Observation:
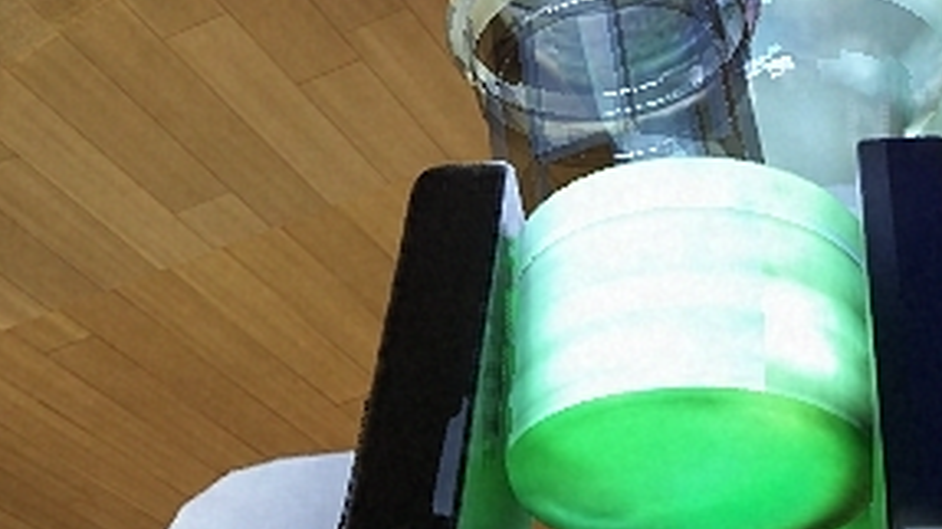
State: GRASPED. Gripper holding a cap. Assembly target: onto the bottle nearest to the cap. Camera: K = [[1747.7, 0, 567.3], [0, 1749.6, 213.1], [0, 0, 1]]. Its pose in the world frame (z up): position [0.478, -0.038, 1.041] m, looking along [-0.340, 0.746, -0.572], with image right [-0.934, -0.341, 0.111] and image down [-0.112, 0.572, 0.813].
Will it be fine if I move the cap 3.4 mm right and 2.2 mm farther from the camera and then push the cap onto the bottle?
No. That move goes the wrong way. Tilt the cap's tail end 8 degrees right, pivoting on its leading end. Move the cap 3.4 mm left and 2.2 mm farther from the camera. Then guide it straight on.
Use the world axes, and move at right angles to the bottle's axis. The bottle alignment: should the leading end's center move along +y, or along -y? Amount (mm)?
+y, 3.6 mm
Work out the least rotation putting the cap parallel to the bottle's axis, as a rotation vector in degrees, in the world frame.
[3, -8, 0]
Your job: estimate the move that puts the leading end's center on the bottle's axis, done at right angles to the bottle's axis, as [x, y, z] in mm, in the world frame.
[1.9, 3.6, 0.0]
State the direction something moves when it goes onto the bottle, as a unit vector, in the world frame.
[0.00, 0.00, -1.00]
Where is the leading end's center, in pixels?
[691, 261]
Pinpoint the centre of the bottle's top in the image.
[634, 203]
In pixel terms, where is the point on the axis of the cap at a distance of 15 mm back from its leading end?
[692, 448]
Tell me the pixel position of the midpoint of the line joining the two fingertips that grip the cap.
[693, 258]
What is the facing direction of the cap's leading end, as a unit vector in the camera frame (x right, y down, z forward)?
[0.03, -0.82, 0.57]
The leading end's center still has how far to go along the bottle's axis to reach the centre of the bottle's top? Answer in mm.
7.4 mm
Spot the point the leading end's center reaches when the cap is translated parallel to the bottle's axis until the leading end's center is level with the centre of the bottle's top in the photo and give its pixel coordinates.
[676, 178]
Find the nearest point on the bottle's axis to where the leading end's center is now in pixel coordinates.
[647, 285]
